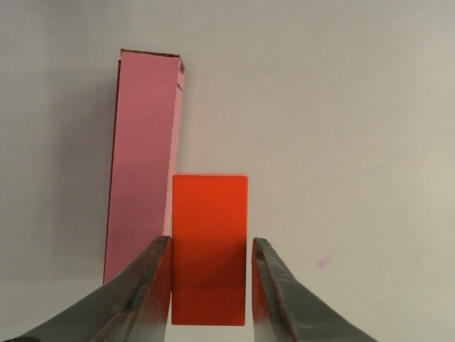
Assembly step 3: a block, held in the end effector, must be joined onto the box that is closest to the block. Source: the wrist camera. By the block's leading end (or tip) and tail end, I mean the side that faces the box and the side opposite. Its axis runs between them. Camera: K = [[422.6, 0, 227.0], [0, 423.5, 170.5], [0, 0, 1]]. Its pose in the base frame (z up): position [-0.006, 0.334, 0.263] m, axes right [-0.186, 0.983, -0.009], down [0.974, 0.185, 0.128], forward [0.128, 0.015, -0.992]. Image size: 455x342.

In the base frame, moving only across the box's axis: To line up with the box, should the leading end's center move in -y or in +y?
-y
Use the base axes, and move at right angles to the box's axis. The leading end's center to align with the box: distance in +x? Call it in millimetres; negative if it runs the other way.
-3.3
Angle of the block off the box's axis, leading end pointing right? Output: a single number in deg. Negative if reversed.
-1
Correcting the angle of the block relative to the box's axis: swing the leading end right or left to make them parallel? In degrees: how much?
Right, 1 degree
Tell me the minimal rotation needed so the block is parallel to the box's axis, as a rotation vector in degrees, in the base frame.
[0, 4, 0]
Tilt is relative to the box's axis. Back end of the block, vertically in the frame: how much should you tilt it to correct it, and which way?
3°, down
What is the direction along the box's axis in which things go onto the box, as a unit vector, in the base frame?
[0.00, 0.00, -1.00]
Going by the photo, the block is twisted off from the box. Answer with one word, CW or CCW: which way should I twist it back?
CW
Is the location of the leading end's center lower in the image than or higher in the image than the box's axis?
Lower
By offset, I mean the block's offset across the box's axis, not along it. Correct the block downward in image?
No
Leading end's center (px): [210, 242]
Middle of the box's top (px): [136, 197]
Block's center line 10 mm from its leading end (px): [209, 249]
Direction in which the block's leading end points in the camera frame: [0.00, -0.07, 1.00]
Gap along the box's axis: 33.6 mm
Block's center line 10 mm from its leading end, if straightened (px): [209, 251]
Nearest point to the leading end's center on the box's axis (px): [116, 215]
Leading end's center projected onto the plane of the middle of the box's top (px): [214, 219]
